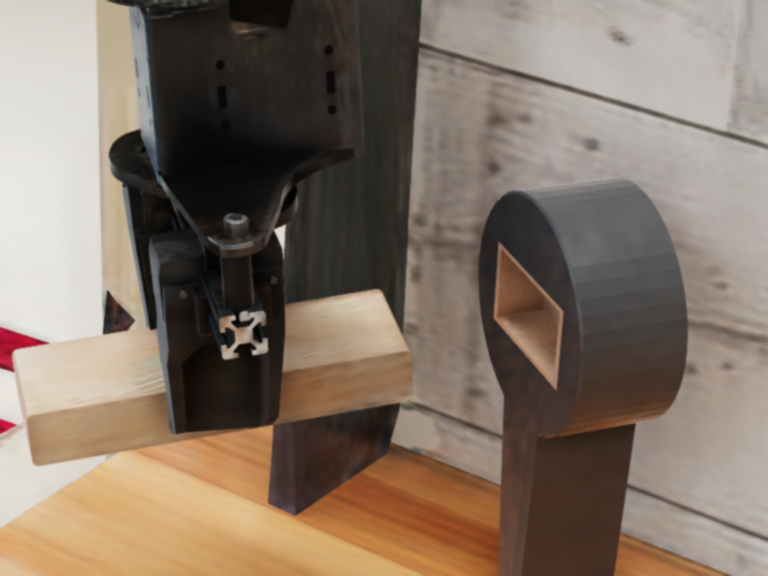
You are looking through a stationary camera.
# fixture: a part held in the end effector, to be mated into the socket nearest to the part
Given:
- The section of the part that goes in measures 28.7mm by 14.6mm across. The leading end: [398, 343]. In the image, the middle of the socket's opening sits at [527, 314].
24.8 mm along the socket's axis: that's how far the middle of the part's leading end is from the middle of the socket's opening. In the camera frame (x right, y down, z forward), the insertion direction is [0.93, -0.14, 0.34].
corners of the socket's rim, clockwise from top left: [501, 248], [559, 311], [553, 382], [496, 317]
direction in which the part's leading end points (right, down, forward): [0.97, -0.17, 0.19]
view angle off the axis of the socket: 67°
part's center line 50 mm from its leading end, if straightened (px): [198, 374]
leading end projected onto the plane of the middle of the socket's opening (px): [492, 328]
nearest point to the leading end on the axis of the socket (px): [429, 329]
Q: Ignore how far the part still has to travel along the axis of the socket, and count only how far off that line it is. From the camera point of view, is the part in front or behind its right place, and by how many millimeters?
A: Behind, 22.4 mm
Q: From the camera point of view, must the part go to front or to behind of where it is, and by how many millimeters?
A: To front, 22.4 mm
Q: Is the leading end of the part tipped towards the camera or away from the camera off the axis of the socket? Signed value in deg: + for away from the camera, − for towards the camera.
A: -9
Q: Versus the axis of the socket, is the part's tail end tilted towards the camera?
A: no
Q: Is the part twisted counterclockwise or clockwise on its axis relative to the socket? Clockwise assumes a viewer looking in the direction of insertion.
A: clockwise
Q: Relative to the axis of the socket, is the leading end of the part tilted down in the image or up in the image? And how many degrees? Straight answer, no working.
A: up, 1°
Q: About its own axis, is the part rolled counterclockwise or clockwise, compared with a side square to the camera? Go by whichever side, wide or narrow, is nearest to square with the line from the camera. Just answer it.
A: clockwise
